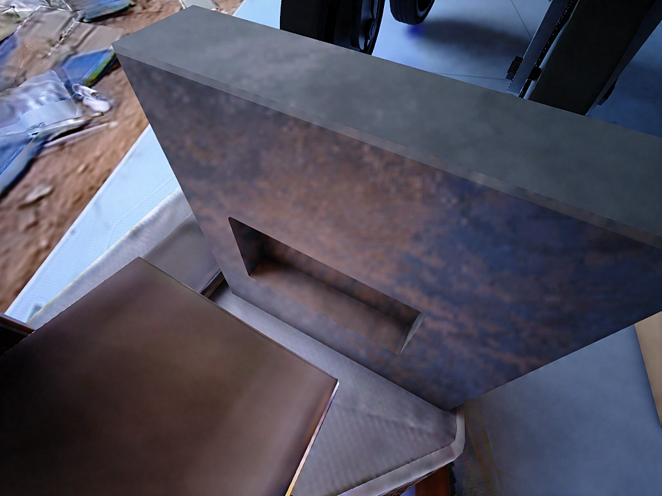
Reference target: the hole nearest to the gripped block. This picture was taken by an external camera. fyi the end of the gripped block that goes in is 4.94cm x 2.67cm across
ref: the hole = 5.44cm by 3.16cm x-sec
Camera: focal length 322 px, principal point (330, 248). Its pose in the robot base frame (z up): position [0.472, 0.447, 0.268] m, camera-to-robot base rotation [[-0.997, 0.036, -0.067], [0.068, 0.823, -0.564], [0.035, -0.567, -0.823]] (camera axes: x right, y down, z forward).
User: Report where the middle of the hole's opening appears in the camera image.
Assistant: (318, 290)

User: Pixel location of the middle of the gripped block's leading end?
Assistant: (236, 337)

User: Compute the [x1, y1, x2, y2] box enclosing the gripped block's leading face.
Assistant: [137, 252, 344, 411]

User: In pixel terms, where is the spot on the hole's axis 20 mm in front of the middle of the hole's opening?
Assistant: (277, 354)

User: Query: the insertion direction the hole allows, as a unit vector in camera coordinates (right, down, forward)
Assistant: [0.48, -0.71, 0.51]

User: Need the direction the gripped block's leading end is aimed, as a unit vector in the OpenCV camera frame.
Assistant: [0.43, -0.61, 0.66]

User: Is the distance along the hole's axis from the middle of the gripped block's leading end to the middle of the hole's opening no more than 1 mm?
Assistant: No

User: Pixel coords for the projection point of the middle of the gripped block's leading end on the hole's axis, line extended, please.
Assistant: (271, 365)

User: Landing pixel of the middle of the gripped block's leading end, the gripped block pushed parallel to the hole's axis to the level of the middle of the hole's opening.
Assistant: (291, 262)

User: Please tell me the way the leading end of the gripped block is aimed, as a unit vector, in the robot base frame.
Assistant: [-0.50, -0.85, -0.18]

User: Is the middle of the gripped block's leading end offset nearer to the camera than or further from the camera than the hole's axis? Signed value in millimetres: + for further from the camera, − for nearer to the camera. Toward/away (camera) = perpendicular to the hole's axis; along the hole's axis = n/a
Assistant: -4.6

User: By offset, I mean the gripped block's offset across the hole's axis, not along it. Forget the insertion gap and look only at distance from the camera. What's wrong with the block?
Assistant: Too close to the camera.

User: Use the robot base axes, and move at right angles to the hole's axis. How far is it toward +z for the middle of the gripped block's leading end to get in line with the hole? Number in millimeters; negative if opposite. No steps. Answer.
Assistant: -7.5

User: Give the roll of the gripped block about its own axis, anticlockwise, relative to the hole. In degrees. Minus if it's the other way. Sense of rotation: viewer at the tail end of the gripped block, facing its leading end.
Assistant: -4

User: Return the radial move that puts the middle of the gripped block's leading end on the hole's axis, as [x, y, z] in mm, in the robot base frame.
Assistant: [-7.1, 4.5, -7.5]

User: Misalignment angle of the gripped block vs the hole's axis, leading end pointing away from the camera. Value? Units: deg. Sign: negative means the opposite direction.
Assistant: +11

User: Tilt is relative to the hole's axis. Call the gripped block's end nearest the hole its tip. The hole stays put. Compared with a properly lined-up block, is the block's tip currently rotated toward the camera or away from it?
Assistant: The tip is rotated 11° away from the camera.

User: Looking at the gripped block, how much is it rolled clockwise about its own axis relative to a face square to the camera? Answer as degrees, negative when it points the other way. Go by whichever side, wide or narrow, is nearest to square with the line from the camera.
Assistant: -18
